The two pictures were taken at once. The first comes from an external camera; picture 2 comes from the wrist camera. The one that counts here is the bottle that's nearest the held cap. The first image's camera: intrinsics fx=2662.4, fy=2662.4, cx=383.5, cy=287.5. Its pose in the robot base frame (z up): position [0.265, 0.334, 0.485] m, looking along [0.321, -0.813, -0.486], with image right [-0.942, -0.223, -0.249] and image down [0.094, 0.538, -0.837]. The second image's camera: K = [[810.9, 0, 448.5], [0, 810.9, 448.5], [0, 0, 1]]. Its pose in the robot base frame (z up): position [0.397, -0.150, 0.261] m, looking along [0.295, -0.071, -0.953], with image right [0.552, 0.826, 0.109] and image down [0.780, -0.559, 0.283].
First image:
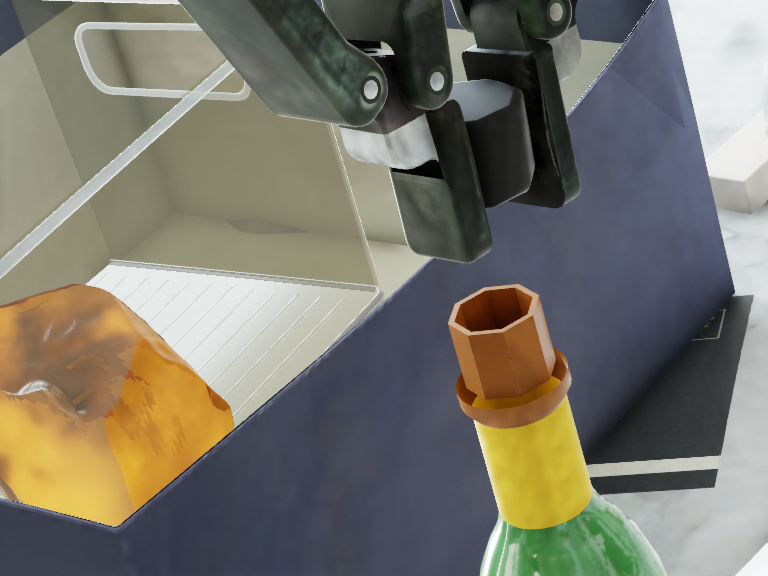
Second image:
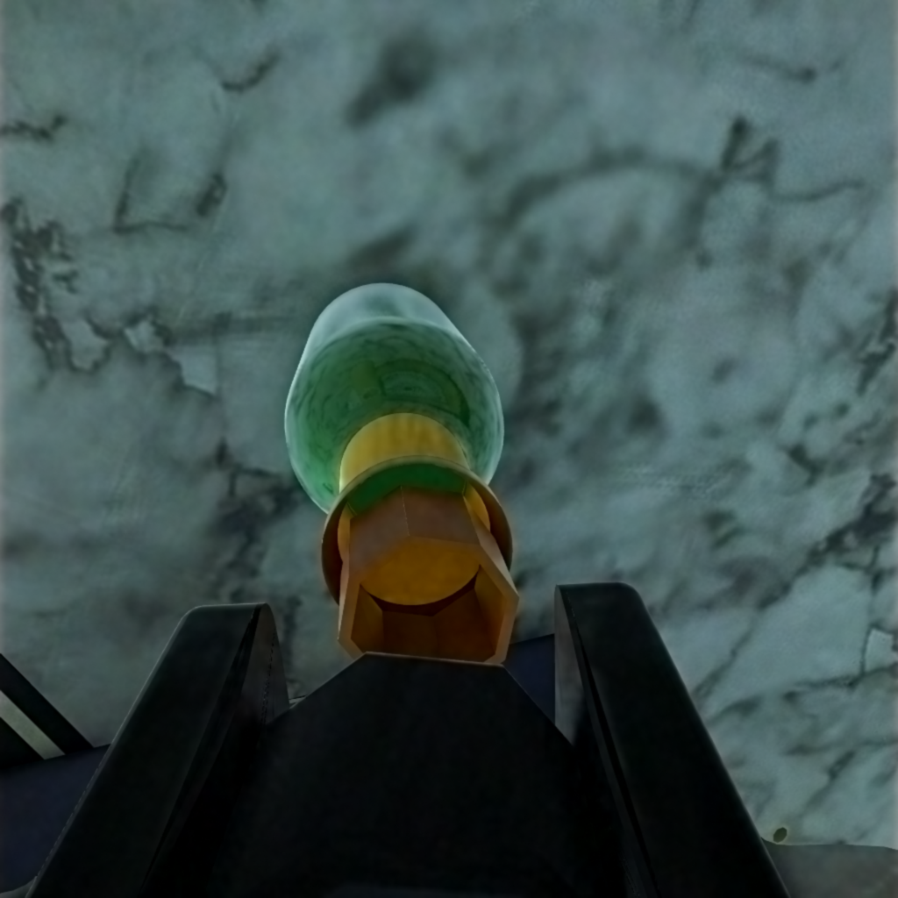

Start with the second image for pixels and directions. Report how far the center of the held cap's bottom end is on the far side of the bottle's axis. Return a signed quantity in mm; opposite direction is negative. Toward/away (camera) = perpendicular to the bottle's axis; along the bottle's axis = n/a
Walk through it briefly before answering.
The second image: leading end at (417,787), bottle at (429,619)
The first image: leading end at (479,187), bottle at (493,309)
Let g be the gap along the axis, d the offset away from the second image's camera, and s the offset to the right in the second image
s ≈ -3.5 mm
In the second image it looks 12.8 mm out along the axis: 0.48 g + 0.88 d + 0.03 s = 12.8
In the first image it looks 27.4 mm out along the axis: 0.86 g + 0.36 d - 0.35 s = 27.4
Solving: g = 31.5 mm, d = -2.5 mm
Answer: -2.5
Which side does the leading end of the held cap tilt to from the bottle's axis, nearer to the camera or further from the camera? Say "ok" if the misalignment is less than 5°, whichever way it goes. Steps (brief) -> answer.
Leading end at (417,787)
10 mm back along its center line: (414,885)
If it were straight, that would be at (427,886)
The difference has a component of 2.6 px nearer to the camera
At about 11.63 px/mm, that's 2.6 / 11.63 = 0.2 mm
Its back end leans asin(0.2 / 10) = 1° that way, so its leading end points further from the camera
Answer: ok
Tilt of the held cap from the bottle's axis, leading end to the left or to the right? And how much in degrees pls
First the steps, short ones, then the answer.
Leading end at (417,787)
10 mm back along its center line: (414,885)
If it were straight, that would be at (427,886)
The difference has a component of 12.6 px to the left
At about 14.63 px/mm, that's 12.6 / 14.63 = 0.9 mm
Its back end leans asin(0.9 / 10) = 5° that way, so its leading end points to the right
Answer: Right, 5°
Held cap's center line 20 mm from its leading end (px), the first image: (464,107)
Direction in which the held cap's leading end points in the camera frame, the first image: [0.18, 0.88, 0.45]
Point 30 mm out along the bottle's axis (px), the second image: (460,793)
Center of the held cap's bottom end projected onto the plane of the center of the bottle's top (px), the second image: (397,605)
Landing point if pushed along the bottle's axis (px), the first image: (510,303)
